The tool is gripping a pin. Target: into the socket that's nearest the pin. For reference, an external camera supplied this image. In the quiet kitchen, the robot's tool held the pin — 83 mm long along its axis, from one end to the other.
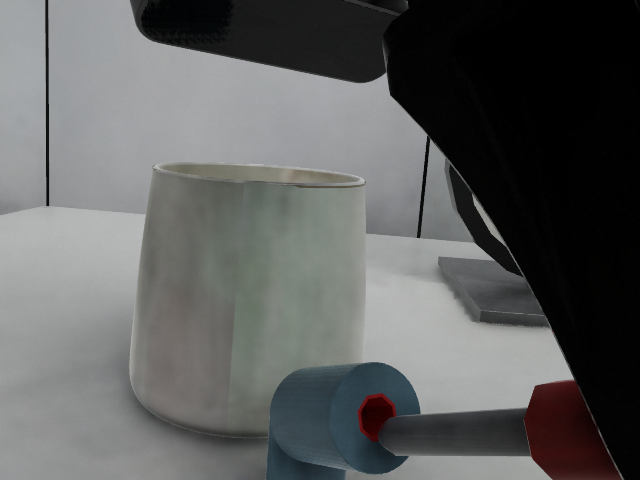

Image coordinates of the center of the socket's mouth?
(377, 417)

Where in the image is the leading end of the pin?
(386, 435)

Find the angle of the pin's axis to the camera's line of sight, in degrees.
41°

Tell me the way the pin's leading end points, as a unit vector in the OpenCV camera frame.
[-0.58, 0.25, 0.77]

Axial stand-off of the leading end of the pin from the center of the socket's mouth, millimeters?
4 mm

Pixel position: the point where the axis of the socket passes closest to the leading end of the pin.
(387, 417)

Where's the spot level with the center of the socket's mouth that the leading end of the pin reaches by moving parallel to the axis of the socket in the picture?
(376, 434)

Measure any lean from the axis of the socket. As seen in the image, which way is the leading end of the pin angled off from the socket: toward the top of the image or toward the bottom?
bottom

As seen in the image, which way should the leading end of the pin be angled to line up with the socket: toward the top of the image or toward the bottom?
top

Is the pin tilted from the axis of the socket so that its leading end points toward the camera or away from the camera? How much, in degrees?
Toward, 7°

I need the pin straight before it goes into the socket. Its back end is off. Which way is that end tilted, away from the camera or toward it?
Away from the camera.
